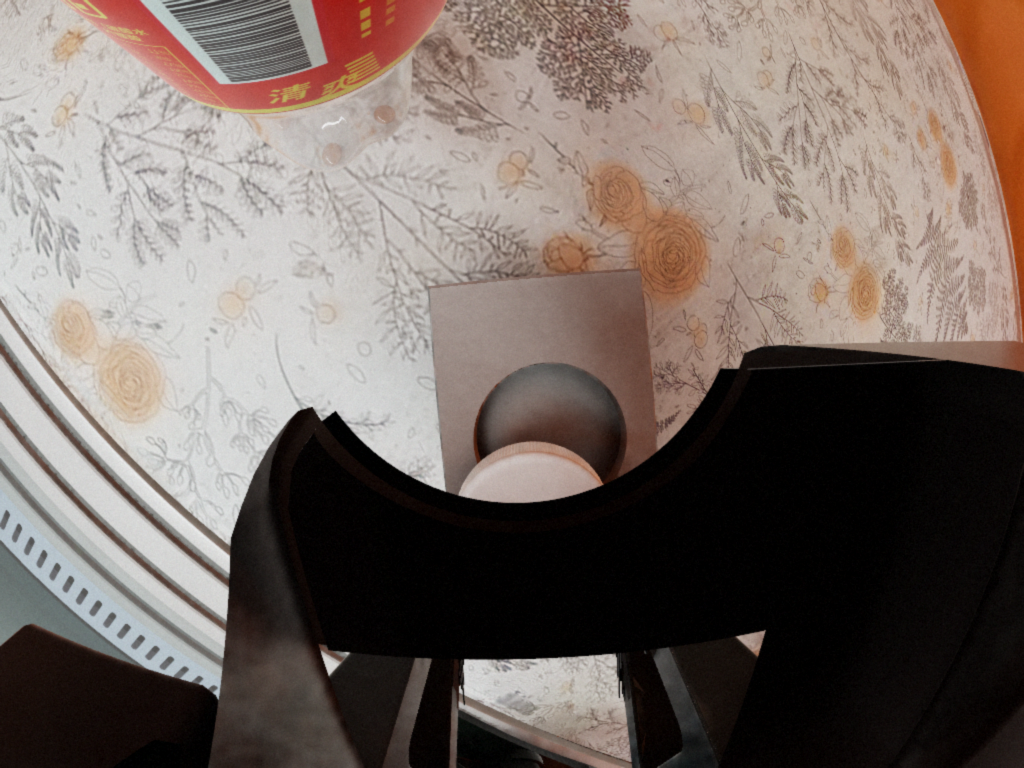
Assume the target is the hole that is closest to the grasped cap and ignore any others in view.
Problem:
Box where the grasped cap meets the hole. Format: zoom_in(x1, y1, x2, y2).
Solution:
zoom_in(390, 320, 790, 720)
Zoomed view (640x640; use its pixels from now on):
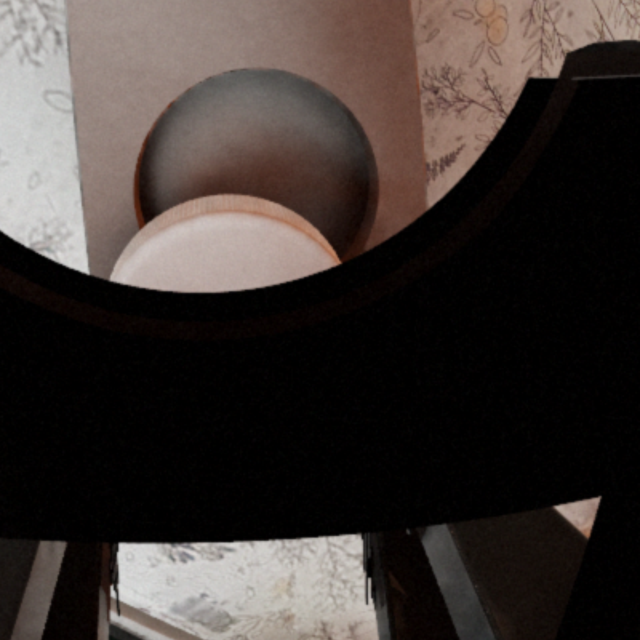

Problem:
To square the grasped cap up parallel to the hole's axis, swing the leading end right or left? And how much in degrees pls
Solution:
0°

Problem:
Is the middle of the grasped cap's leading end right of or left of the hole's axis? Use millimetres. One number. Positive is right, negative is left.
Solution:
-4.9

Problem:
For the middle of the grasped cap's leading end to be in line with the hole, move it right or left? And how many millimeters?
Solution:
right, 4.9 mm

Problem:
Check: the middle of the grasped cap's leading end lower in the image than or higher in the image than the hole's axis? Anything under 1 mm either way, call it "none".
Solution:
lower

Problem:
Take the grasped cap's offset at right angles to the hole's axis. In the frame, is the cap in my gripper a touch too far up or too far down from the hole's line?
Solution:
down
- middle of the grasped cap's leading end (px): (228, 315)
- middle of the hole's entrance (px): (257, 191)
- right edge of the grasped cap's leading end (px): (350, 313)
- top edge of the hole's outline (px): (257, 67)
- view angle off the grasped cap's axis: 16°
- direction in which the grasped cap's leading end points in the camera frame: [0.02, -0.01, 1.00]
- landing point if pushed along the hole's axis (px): (227, 299)
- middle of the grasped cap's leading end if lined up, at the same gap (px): (260, 199)
